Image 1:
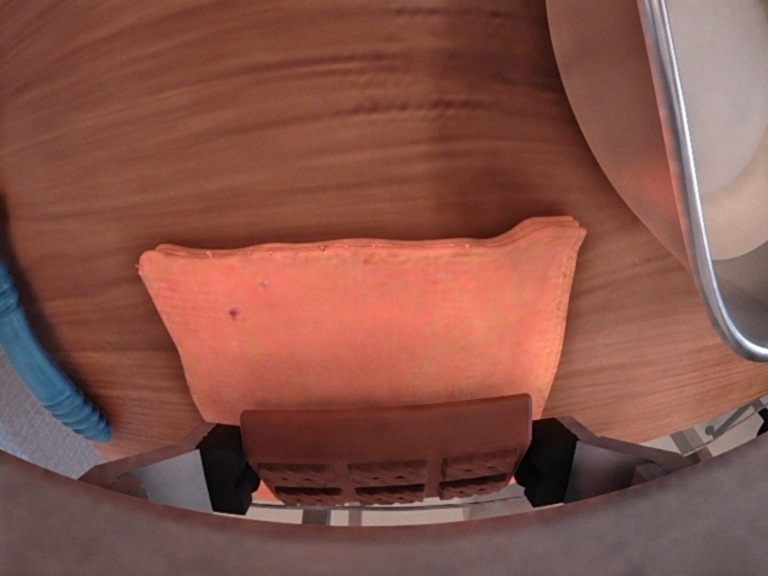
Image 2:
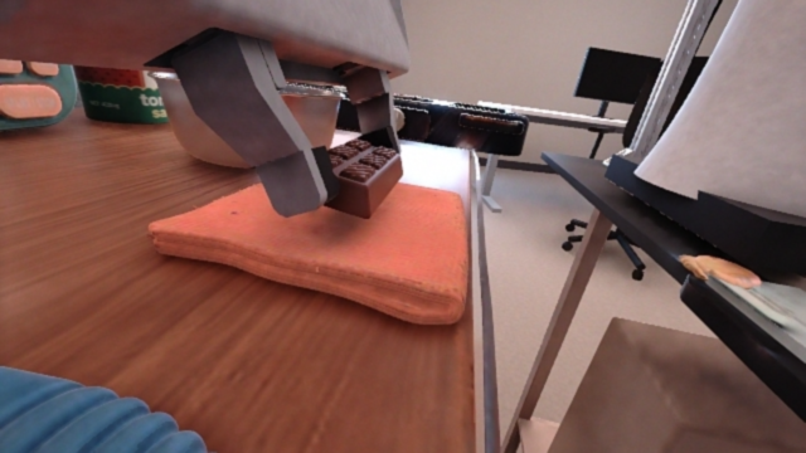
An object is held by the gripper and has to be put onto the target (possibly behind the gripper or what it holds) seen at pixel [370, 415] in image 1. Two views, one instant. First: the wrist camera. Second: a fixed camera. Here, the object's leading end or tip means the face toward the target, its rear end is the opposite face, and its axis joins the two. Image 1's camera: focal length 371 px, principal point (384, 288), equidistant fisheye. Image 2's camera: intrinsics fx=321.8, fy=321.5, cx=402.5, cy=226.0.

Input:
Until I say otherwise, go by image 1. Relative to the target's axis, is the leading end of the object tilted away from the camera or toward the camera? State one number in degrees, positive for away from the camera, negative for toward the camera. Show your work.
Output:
Leading end at (388, 444)
10 mm back along its center line: (389, 479)
If it were straight, that would be at (389, 476)
The difference has a component of 2.8 px away from the camera
At about 2.11 px/mm, that's 2.8 / 2.11 = 1.3 mm
Its rear end leans asin(1.3 / 10) = 7° that way, so its leading end points toward the camera
So: -7
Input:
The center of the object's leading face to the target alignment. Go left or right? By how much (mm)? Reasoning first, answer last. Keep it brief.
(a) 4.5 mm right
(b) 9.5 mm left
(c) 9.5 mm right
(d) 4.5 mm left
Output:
Leading end at (388, 444), target at (370, 415)
Gap along the axis ≈ 10.3 mm
Pushed straight on, it lands at (386, 414)
Its miss has a component of 16.6 px right
Scale that way ≈ 3.65 px/mm
Offset = 16.6 / 3.65 = 4.5 mm
So: d
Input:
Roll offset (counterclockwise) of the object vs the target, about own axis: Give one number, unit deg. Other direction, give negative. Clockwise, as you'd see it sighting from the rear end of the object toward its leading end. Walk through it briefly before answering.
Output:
Across its leading end, its midline runs from (260, 445) to (517, 430)
Matched to the target, that would run from (259, 445) to (516, 430)
So it's rolled about 0°
So: 0
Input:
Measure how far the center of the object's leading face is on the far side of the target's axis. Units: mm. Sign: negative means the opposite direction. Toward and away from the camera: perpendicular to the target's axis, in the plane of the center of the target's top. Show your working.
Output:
Image 1: leading end at (388, 444), target at (370, 415)
Image 2: leading end at (353, 181), target at (349, 206)
Let g be the gap along the axis, d the offset away from image 1's camera, and s the offset to the right in image 1
s ≈ 4.6 mm
In image 1 it looks 7.3 mm out along the axis: 0.75 g + 0.66 d - 0.02 s = 7.3
In image 2 it looks 11.2 mm out along the axis: 0.93 g - 0.13 d + 0.34 s = 11.2
Solving: g = 10.3 mm, d = -0.5 mm
So: -0.5
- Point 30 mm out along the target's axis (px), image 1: (370, 513)
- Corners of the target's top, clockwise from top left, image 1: (130, 255), (590, 224), (515, 489), (250, 501)
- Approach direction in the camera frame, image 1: [-0.03, -0.49, 0.87]
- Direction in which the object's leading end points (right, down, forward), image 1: [-0.03, -0.60, 0.80]
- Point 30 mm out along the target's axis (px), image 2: (353, 138)
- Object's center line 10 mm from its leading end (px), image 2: (357, 160)
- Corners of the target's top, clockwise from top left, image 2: (138, 228), (296, 164), (467, 194), (467, 299)
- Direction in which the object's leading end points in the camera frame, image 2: [-0.25, 0.87, 0.42]
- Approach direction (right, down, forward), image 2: [-0.12, 0.91, 0.40]
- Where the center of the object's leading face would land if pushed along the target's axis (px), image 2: (351, 203)
